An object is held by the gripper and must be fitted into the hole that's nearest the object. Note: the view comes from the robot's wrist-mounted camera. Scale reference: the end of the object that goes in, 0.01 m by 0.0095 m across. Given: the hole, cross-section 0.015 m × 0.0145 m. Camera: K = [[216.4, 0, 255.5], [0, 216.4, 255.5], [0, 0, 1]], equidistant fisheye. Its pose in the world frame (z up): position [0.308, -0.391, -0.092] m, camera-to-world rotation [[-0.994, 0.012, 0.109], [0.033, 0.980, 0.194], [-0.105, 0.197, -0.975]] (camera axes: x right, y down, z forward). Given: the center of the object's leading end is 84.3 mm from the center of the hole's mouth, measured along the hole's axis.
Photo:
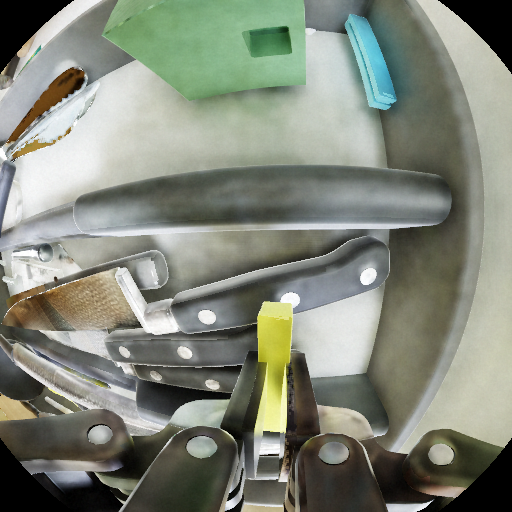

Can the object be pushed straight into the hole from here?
No. Turn the object 2° counterclockwise, as seen from its back end. Then slide it straight in.
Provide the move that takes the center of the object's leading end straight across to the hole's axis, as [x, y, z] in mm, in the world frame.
[-0.8, 0.0, -1.6]
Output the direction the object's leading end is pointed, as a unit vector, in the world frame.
[-0.02, -1.00, 0.02]
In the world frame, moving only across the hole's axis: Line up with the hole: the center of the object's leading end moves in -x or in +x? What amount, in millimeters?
-x, 0.8 mm
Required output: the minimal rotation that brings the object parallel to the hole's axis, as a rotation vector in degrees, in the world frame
[1, 0, 1]
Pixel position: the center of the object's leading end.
(276, 308)
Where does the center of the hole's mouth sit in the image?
(268, 42)
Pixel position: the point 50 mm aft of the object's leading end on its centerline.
(272, 414)
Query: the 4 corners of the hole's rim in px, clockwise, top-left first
(240, 31), (289, 25), (292, 54), (251, 58)
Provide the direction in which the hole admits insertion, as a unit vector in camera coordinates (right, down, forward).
[-0.03, -0.98, -0.19]
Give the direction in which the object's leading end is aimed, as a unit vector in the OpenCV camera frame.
[-0.01, -0.98, -0.21]
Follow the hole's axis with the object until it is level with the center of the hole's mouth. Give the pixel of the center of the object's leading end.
(265, 39)
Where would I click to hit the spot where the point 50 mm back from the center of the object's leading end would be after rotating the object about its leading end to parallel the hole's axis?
(274, 416)
